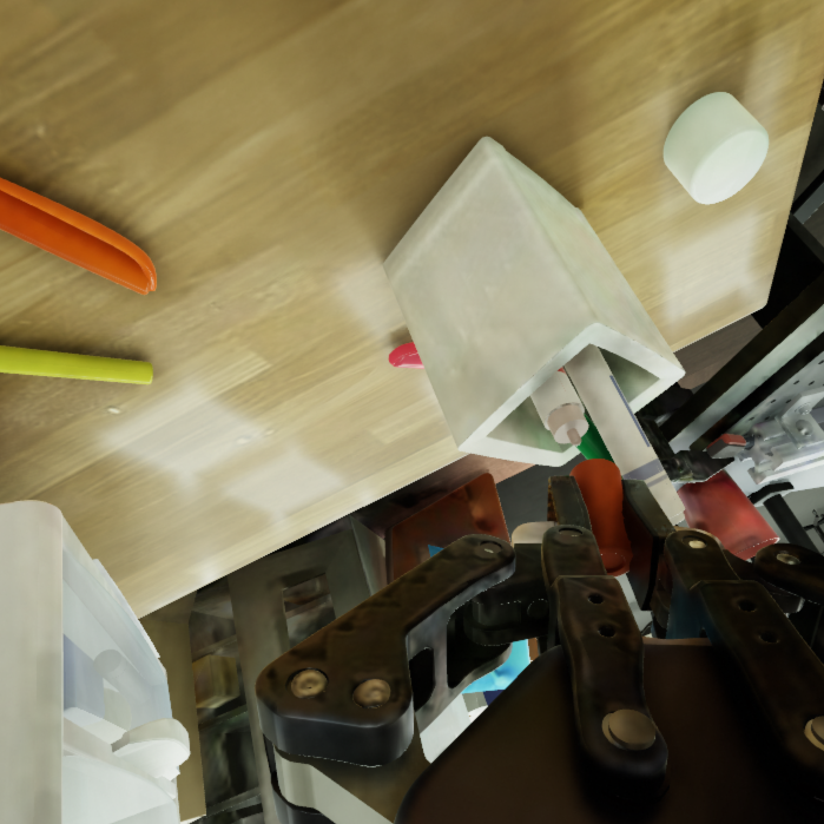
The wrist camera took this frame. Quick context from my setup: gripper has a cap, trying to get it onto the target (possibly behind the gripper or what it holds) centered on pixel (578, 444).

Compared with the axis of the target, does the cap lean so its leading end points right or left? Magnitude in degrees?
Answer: Right, 12 degrees

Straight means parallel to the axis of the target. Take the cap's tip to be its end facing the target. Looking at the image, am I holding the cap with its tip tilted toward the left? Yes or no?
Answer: No

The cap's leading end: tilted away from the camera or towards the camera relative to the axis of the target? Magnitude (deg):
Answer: Away, 26 degrees

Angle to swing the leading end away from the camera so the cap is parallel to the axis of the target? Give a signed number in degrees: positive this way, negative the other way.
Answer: -26
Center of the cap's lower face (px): (594, 476)
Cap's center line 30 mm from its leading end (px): (607, 554)
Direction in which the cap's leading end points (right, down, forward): [0.02, -0.68, 0.73]
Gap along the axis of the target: 12.3 mm
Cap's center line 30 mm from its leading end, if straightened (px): (639, 564)
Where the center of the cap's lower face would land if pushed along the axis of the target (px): (578, 444)
